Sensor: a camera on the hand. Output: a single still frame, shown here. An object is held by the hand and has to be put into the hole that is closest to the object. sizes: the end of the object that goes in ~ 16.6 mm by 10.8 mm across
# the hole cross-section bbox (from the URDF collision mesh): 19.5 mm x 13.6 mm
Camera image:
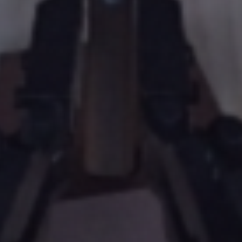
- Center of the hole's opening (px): (114, 161)
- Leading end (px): (109, 165)
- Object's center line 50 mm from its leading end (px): (110, 26)
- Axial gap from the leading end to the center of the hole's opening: 1 mm
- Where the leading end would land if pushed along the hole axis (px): (109, 168)

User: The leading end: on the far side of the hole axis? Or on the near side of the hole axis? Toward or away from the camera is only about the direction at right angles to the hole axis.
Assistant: Near side

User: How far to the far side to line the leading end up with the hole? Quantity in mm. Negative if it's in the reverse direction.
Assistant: +3
